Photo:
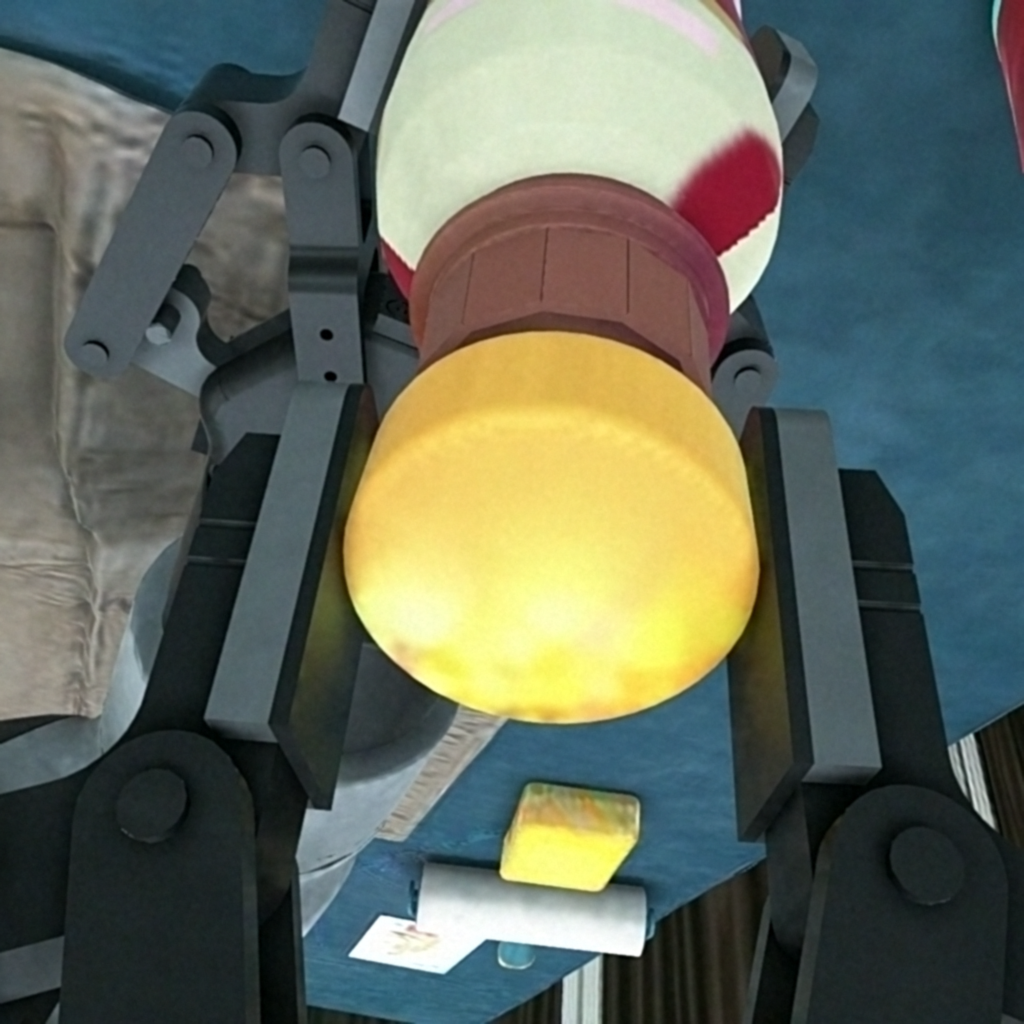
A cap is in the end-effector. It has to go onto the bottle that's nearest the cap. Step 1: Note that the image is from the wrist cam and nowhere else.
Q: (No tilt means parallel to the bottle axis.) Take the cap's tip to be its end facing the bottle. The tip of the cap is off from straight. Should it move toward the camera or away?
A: toward
